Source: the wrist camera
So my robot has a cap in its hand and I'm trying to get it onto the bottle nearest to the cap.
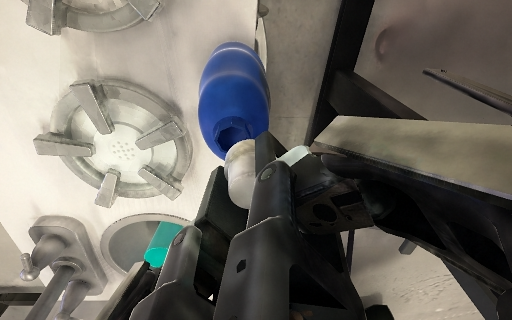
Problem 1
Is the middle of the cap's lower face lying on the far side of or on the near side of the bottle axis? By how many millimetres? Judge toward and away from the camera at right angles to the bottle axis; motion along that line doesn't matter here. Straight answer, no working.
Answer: 0.9 mm to the far side
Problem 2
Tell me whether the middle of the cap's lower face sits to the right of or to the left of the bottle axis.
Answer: right
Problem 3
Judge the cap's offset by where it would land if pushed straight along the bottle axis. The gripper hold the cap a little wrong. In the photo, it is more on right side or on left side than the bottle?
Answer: Right side
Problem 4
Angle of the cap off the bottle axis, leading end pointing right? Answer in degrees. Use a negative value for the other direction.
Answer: 0.2
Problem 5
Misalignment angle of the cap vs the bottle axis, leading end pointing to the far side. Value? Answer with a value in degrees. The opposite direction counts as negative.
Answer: 1.0
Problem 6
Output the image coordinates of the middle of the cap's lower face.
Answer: (250, 161)
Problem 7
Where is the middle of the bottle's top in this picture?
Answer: (232, 140)
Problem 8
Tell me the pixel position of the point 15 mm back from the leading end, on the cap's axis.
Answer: (251, 180)
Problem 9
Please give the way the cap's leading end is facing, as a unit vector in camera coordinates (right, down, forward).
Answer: [-0.04, -0.54, 0.84]
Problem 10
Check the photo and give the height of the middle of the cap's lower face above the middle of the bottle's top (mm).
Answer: 19.1
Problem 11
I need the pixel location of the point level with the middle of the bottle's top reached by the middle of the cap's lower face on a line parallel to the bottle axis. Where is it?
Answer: (249, 142)
